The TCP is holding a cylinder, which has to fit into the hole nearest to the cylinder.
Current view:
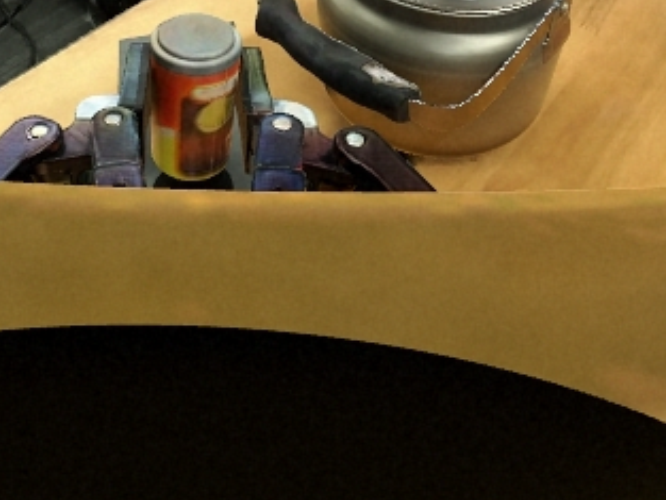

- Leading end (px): (190, 153)
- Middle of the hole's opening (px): (192, 189)
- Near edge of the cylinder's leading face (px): (197, 182)
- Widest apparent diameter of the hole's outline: 83 px
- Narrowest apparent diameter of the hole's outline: 62 px
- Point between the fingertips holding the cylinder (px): (193, 69)
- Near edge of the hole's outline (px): (198, 221)
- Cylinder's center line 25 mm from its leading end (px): (193, 99)
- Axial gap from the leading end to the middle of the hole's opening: 4 mm
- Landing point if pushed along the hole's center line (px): (192, 160)
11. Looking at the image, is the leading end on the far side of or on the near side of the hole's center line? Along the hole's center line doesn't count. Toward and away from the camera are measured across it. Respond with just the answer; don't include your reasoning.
Far side
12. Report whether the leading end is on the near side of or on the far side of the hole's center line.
Far side
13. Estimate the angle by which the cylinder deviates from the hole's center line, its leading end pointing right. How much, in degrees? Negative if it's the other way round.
-10
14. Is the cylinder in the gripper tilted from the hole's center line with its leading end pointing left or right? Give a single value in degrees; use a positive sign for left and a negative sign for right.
10
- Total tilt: 10°
